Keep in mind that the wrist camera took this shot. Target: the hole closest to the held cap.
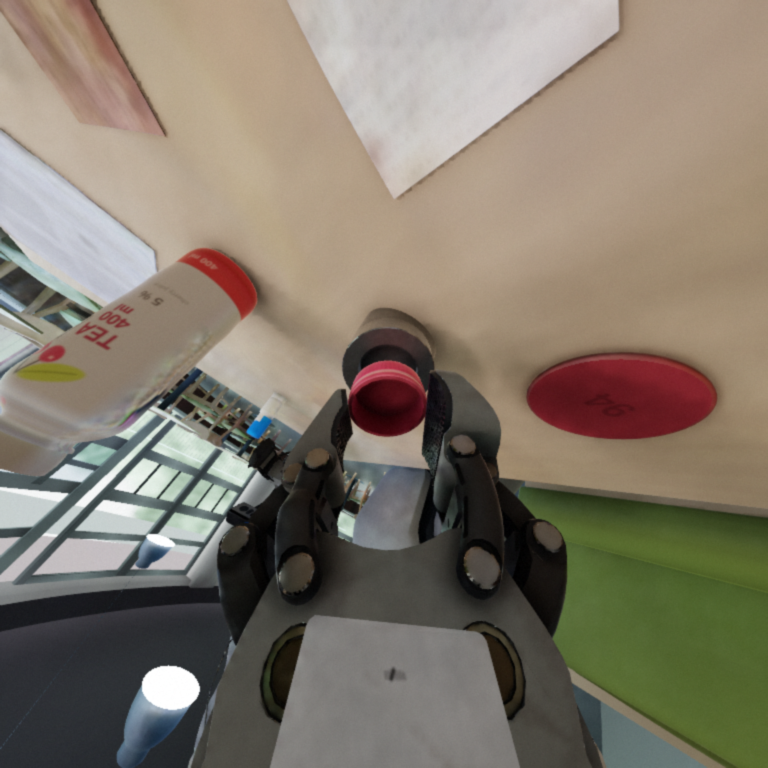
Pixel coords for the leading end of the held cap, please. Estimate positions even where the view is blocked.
(387, 389)
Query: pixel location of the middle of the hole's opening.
(387, 372)
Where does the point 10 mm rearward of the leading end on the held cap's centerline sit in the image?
(387, 400)
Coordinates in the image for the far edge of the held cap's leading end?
(384, 414)
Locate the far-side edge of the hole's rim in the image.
(385, 396)
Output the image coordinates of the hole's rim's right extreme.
(417, 375)
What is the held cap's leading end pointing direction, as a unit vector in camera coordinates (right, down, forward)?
[0.00, -0.56, 0.83]
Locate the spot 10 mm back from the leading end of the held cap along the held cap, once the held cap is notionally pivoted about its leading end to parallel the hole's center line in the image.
(386, 399)
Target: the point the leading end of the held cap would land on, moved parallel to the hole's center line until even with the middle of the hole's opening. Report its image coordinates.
(389, 362)
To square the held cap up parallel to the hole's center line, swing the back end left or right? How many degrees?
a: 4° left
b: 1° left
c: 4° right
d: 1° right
a
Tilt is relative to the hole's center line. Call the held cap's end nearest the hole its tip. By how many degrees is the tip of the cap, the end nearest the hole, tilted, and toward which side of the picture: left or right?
4° to the left
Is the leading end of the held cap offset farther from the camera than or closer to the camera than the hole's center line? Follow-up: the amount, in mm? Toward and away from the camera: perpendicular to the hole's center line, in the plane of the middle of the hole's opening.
7.9 mm closer
